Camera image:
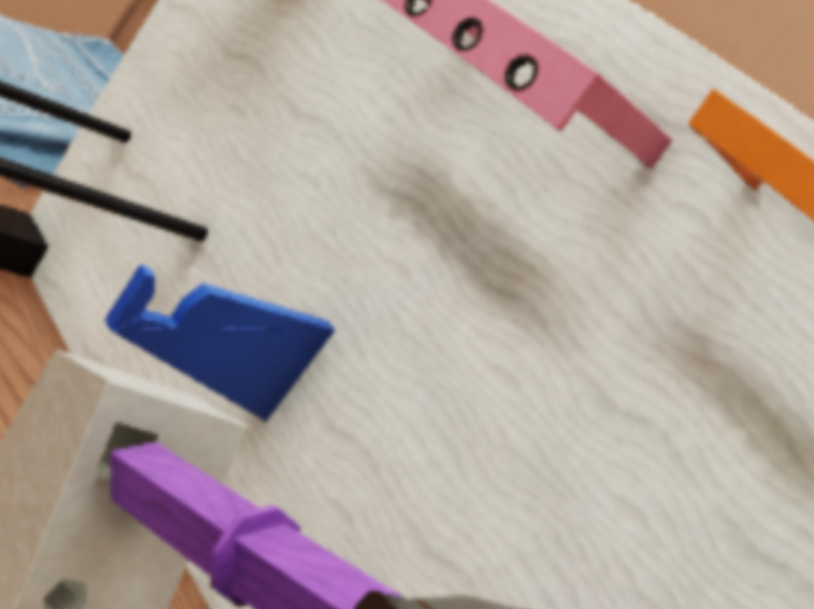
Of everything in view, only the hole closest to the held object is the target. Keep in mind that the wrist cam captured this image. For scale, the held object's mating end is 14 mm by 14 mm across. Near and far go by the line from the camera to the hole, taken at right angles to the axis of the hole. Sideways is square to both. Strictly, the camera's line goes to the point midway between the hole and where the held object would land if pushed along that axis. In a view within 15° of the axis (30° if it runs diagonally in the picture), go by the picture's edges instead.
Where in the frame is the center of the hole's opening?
(126, 454)

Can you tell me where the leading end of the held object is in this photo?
(133, 470)

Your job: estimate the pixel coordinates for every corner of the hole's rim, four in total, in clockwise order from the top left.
(115, 421), (158, 434), (137, 485), (93, 474)

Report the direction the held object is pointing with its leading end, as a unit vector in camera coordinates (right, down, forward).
[-0.55, -0.24, 0.80]

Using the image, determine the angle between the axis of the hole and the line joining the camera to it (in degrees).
40°

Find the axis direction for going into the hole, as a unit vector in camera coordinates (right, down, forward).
[-0.59, -0.27, 0.76]

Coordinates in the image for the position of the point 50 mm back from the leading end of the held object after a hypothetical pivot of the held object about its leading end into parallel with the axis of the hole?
(253, 552)

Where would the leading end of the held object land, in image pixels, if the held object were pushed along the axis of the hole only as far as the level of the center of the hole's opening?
(127, 466)

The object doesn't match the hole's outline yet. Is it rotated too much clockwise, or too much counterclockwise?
It's rotated too much counterclockwise.

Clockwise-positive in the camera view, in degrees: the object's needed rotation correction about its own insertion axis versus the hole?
26°

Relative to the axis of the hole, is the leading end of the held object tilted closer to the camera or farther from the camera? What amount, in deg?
Farther, 4°

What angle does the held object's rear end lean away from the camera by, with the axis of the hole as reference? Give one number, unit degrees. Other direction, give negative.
-4

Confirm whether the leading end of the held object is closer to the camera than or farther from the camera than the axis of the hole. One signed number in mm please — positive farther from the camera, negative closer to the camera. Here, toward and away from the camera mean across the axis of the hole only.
2.3

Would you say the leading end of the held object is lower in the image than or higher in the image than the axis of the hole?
Lower

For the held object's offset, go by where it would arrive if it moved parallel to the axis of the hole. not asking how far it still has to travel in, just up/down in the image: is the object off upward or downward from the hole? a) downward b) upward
a
